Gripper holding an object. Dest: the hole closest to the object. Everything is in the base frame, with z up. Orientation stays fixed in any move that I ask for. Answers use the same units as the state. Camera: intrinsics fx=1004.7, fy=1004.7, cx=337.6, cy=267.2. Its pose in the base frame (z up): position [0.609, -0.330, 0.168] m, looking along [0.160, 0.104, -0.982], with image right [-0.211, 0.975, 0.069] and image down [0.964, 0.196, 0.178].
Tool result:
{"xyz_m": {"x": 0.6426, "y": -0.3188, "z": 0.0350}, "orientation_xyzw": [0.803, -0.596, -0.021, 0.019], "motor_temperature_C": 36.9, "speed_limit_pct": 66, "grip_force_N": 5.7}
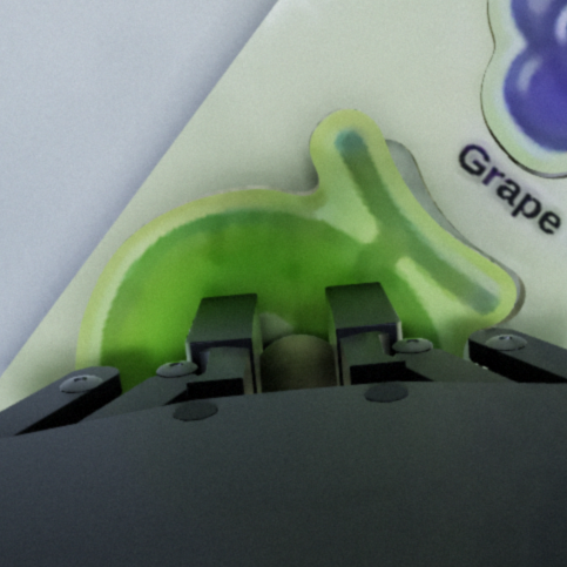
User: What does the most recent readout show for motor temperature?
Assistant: 36.9 C
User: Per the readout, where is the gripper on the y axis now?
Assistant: -0.3188 m
